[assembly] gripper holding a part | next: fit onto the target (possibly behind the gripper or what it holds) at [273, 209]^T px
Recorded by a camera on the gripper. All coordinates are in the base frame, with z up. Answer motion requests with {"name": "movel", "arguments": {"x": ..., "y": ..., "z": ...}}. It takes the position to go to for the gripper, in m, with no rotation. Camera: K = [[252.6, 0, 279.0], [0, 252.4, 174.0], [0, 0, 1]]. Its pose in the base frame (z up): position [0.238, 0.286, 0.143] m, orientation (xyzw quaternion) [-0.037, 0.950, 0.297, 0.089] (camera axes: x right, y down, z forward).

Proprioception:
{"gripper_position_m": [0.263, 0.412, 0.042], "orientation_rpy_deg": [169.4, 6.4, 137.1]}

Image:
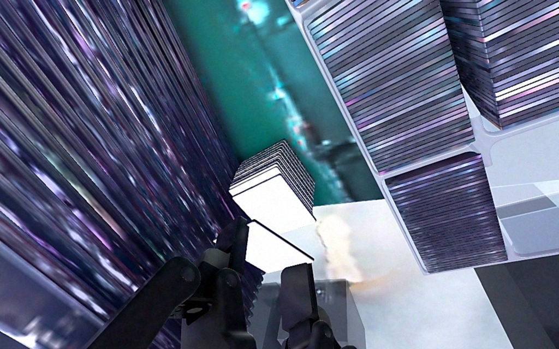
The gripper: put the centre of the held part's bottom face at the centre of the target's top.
{"name": "movel", "arguments": {"x": 0.263, "y": 0.412, "z": 0.006}}
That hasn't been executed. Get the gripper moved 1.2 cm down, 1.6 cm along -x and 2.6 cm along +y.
{"name": "movel", "arguments": {"x": 0.247, "y": 0.438, "z": 0.030}}
